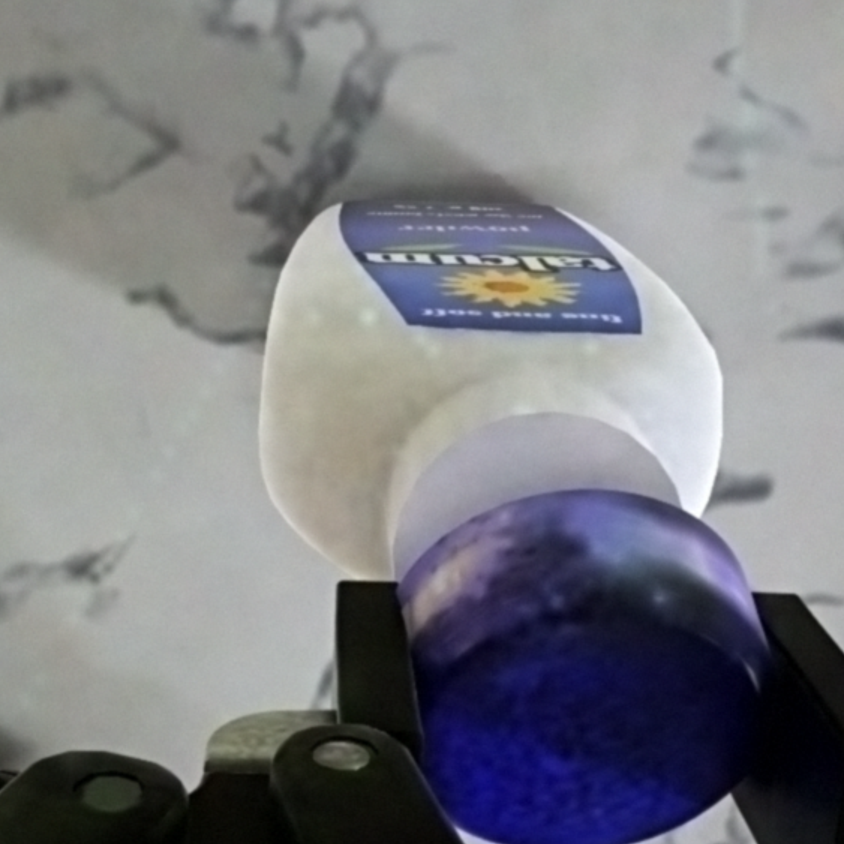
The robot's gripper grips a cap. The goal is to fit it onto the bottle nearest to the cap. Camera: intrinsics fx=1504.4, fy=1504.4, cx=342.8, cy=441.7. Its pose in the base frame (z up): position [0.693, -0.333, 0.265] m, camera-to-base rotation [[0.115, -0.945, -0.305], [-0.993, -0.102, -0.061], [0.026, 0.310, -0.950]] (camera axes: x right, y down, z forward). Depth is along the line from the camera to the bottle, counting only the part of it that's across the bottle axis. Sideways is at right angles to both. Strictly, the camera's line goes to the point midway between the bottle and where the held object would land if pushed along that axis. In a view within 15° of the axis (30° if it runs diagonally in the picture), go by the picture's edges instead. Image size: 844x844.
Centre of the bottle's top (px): (540, 553)
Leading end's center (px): (565, 629)
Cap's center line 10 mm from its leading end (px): (578, 696)
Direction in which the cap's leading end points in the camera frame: [-0.02, -0.60, 0.80]
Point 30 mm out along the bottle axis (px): (583, 663)
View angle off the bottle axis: 24.0°
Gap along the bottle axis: 20.6 mm
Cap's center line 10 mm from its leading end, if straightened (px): (581, 670)
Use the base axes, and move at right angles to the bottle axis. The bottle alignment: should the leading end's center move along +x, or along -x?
+x
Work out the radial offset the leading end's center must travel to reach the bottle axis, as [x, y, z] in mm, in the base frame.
[0.6, -0.2, 0.0]
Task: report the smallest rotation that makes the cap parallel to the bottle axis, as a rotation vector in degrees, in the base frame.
[-2, 18, 0]
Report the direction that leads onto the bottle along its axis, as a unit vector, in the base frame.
[0.00, 0.00, -1.00]
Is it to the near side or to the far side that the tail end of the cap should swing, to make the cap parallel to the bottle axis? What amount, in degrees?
Near side, 17.0°
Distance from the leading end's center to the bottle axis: 0.7 mm
